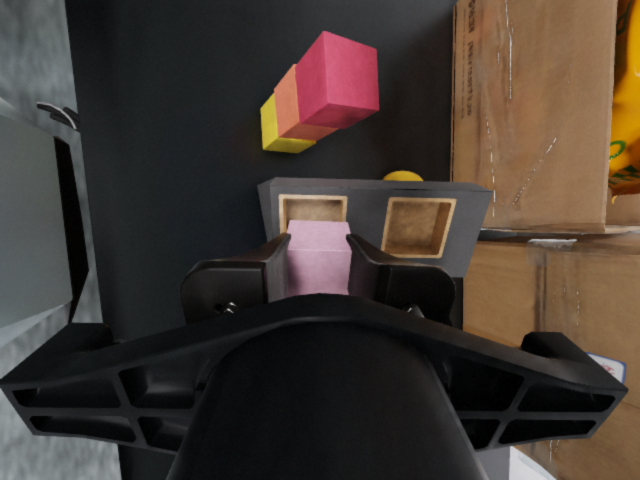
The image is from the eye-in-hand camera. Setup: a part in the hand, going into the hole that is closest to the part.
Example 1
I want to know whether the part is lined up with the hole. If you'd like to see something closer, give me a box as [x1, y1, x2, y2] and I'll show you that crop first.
[260, 180, 390, 310]
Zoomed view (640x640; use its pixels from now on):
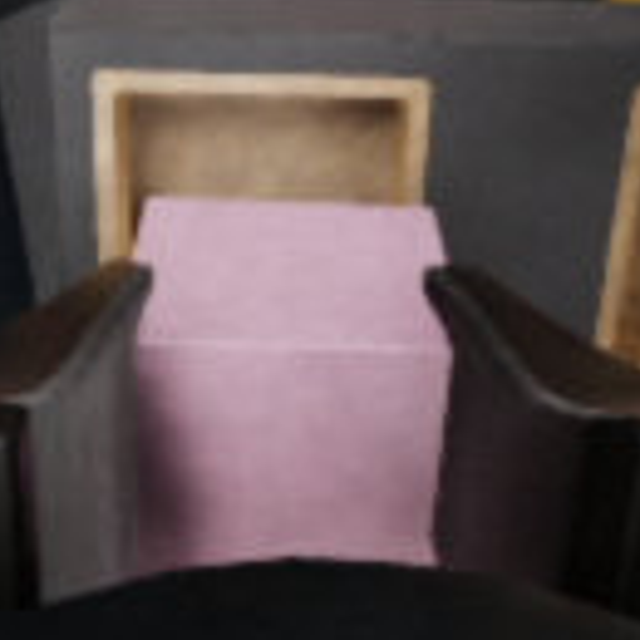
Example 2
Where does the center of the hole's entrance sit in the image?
(258, 232)
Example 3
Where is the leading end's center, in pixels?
(283, 324)
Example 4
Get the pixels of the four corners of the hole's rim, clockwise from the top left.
(110, 90), (410, 97), (392, 360), (120, 354)
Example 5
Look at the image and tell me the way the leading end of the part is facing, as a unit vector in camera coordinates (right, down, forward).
[-0.01, -0.50, 0.87]
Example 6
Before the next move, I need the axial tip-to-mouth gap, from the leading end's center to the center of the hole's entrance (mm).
15 mm
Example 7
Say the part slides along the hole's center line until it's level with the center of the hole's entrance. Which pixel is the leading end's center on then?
(283, 274)
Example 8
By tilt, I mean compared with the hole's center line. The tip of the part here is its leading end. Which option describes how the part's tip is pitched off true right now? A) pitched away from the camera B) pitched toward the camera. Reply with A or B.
B
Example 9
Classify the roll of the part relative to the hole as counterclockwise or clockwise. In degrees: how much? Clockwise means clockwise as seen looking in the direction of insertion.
clockwise, 1 degree
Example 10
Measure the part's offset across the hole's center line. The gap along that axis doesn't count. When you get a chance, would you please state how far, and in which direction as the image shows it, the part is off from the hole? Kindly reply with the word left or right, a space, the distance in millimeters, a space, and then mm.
right 4 mm
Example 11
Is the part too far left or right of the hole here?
right
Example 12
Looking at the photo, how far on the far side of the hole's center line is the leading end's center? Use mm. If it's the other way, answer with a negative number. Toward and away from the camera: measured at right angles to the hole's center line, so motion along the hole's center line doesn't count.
+6
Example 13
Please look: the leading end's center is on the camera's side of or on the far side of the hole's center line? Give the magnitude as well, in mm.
far side, 6 mm
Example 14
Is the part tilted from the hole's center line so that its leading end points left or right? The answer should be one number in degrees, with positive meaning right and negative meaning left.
-1
